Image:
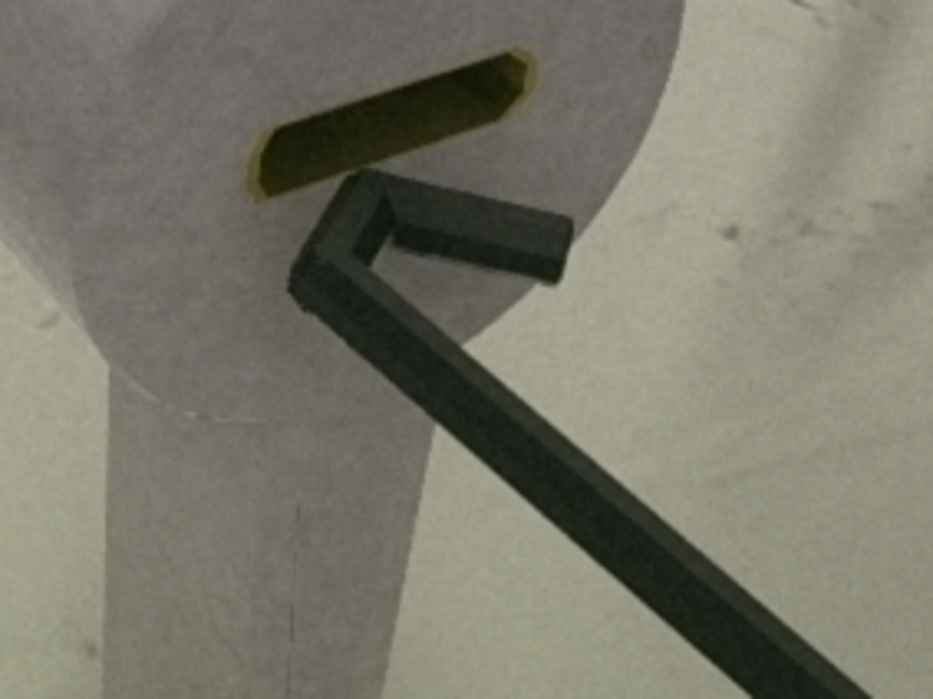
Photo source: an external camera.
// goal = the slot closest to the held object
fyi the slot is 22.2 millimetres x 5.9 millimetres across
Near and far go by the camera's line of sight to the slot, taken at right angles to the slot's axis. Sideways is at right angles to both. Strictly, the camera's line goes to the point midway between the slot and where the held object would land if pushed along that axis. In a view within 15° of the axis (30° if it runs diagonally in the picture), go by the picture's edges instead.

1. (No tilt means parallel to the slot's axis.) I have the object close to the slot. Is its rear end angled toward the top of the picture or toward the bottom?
Top
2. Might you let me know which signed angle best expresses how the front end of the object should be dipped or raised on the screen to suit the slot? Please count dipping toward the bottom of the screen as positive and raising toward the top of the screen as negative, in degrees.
-4°
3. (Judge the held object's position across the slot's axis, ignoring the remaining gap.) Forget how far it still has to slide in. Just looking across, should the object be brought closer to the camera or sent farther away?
farther away
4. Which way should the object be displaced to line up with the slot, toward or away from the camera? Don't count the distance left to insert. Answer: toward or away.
away
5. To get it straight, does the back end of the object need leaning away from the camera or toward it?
Toward the camera
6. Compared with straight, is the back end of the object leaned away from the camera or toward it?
Away from the camera
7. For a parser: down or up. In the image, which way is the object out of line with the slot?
down
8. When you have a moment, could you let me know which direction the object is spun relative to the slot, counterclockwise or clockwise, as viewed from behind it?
Clockwise
